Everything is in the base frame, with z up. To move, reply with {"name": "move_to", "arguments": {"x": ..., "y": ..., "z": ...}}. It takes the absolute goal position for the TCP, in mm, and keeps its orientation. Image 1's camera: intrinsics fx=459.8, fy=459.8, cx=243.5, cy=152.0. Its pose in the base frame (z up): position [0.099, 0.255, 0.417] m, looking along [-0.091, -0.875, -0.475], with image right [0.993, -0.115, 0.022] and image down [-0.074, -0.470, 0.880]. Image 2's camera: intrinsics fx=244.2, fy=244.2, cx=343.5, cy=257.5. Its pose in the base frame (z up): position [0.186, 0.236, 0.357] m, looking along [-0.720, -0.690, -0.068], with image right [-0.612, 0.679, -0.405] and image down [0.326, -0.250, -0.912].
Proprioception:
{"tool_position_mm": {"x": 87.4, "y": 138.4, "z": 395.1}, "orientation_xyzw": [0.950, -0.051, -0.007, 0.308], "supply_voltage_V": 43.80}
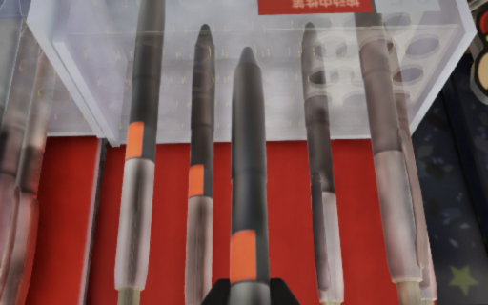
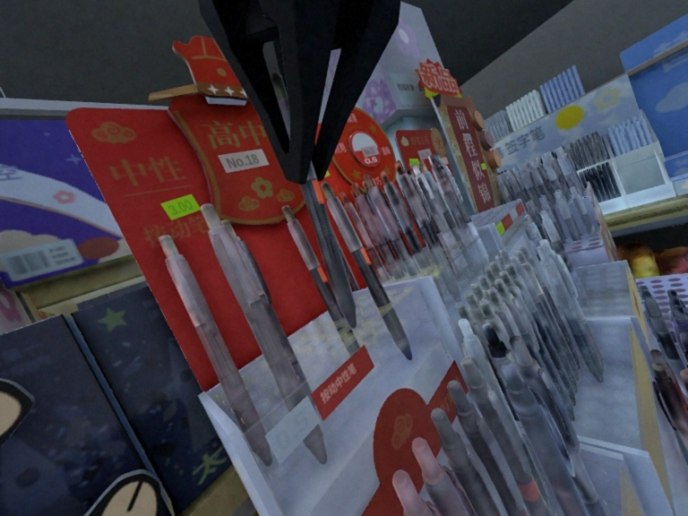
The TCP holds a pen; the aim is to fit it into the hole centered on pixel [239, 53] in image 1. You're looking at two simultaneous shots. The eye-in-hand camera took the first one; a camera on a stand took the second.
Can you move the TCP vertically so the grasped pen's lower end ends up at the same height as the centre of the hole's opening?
{"name": "move_to", "arguments": {"x": 87.4, "y": 138.4, "z": 392.5}}

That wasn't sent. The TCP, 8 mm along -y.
{"name": "move_to", "arguments": {"x": 87.4, "y": 130.4, "z": 395.1}}

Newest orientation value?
[0.950, -0.051, -0.007, 0.308]
